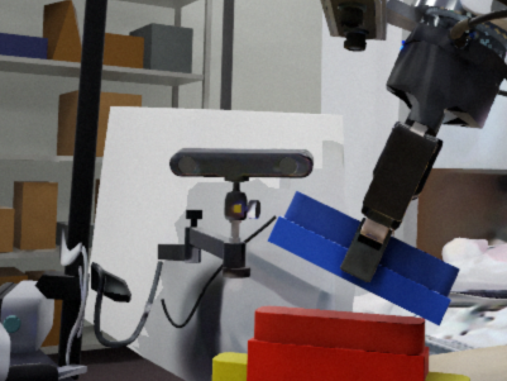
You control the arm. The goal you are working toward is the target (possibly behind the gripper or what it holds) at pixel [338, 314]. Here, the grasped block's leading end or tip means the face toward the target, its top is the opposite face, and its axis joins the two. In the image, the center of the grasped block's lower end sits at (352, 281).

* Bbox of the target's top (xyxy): [256, 306, 425, 323]
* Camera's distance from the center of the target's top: 55.3 cm
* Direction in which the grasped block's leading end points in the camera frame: [-0.43, 0.90, -0.07]
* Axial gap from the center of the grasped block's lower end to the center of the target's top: 28 mm
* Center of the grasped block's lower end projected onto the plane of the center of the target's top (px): (351, 322)
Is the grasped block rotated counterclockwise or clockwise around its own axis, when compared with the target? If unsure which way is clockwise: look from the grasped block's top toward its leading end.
Counterclockwise
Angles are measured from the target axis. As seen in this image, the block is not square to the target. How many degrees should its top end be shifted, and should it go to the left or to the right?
24 degrees, to the left
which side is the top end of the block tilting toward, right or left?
right
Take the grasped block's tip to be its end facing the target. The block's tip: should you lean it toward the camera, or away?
away
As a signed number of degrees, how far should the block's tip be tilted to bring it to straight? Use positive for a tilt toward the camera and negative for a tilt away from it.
-3°
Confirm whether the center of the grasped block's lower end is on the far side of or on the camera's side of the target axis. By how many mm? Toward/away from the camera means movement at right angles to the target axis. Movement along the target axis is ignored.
Unclear from this view: somewhere between 38 mm to the camera's side and 18 mm to the camera's side. A closer look or another angle would help.
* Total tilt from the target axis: 24 deg
